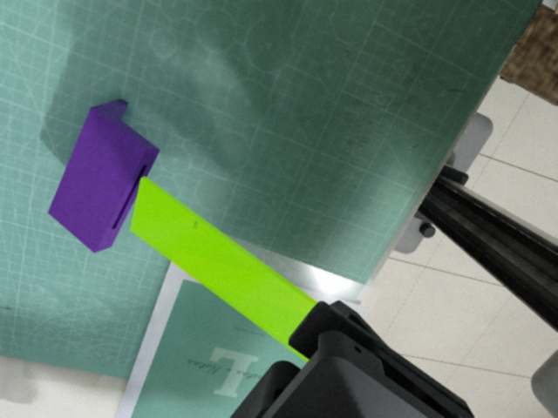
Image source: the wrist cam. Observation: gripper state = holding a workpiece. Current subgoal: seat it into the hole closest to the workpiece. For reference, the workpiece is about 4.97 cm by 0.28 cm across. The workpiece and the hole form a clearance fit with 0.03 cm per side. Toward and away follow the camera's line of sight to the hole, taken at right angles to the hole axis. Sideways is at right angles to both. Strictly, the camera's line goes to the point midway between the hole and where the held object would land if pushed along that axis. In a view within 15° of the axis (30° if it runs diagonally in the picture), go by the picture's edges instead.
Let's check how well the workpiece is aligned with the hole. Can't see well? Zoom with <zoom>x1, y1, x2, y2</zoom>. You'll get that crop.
<zoom>60, 150, 290, 380</zoom>
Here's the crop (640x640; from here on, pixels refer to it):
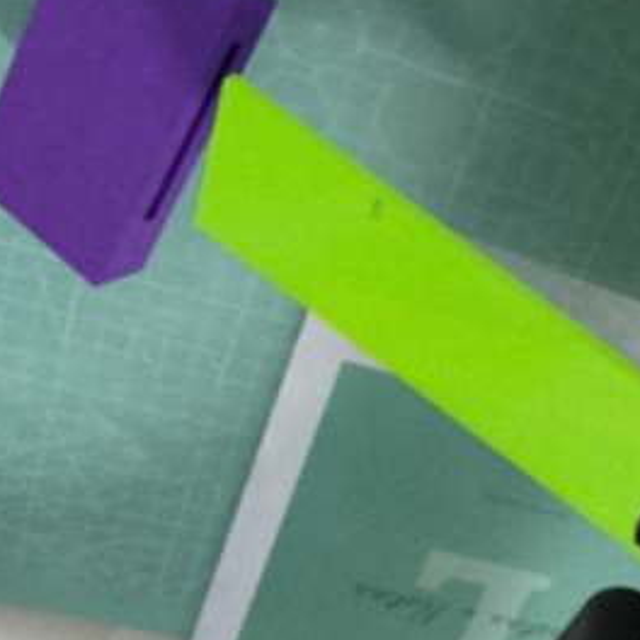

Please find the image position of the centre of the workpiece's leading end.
(211, 153)

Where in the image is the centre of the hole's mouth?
(190, 134)

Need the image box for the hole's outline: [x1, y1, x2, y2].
[142, 42, 242, 221]

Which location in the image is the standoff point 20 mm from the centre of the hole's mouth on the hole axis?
(256, 188)

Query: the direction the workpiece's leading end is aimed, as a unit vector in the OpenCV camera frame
[-0.81, -0.58, 0.06]

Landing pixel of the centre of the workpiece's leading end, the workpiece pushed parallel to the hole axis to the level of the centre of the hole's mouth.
(190, 135)

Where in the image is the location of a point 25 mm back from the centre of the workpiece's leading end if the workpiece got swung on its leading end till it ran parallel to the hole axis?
(294, 221)

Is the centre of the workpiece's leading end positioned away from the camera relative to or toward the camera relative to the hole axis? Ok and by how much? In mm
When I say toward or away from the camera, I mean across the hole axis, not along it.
0.1 mm away

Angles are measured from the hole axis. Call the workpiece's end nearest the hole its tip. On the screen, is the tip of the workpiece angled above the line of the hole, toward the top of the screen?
No

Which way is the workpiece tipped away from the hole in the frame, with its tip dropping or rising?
dropping

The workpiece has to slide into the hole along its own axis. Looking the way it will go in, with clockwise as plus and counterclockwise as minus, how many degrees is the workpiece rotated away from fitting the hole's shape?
-22°

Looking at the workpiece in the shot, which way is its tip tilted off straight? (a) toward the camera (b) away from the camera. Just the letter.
a
